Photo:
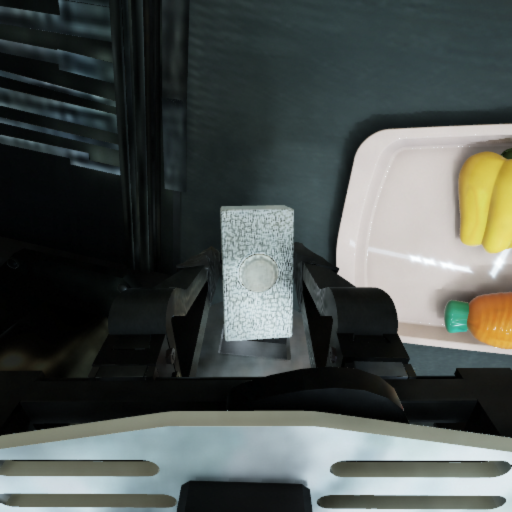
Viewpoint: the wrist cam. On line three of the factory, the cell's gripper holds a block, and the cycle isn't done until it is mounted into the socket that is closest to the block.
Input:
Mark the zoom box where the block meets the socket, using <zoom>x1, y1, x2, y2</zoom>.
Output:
<zoom>90, 160, 330, 400</zoom>
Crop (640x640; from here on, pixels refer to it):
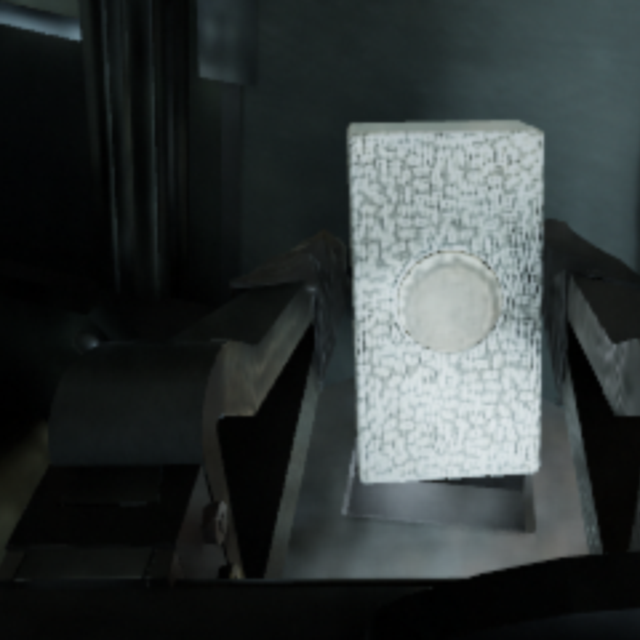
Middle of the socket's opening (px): (441, 482)
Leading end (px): (444, 456)
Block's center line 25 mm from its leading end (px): (444, 343)
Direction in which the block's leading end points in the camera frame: [0.01, 0.97, 0.23]
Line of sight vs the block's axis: 63°
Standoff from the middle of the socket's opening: 7.7 mm
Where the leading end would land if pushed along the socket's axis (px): (441, 483)
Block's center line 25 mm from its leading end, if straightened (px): (457, 359)
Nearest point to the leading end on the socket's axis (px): (444, 454)
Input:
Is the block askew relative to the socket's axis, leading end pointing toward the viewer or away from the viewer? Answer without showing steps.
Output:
Toward
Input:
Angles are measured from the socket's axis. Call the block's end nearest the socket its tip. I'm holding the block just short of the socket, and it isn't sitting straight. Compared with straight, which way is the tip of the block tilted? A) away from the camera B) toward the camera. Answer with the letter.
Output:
B
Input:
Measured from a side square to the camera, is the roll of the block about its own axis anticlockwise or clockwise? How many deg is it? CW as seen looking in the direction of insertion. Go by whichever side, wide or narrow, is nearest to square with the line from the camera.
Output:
Anticlockwise, 7°
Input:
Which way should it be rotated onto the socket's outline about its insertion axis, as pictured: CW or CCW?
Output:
CW
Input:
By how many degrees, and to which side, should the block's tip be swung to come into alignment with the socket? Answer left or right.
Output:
7 degrees, left
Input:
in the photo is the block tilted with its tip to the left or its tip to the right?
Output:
right
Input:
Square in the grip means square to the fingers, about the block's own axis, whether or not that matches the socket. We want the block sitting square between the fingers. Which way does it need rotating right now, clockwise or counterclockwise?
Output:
It needs rotating clockwise, by 8°.
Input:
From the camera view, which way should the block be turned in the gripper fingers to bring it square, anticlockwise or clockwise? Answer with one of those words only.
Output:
clockwise
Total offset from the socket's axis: 0.5 mm
